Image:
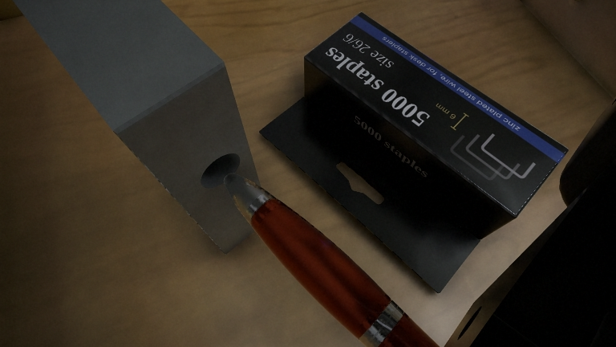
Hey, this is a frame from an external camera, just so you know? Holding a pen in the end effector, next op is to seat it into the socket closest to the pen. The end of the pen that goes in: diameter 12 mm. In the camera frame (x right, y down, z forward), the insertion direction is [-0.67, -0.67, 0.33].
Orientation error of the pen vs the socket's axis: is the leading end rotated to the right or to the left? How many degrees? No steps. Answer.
left, 4.3 degrees
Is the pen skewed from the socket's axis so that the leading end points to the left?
yes
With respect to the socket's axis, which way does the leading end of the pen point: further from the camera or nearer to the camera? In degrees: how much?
further, 1.7 degrees
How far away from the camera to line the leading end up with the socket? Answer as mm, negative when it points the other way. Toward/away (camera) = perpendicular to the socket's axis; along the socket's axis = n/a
-0.4
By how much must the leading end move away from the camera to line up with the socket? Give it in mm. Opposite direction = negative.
-0.4
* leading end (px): [228, 177]
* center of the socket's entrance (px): [221, 171]
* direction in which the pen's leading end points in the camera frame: [-0.72, -0.61, 0.34]
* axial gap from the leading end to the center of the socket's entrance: 2.7 mm
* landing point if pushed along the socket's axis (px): [222, 170]
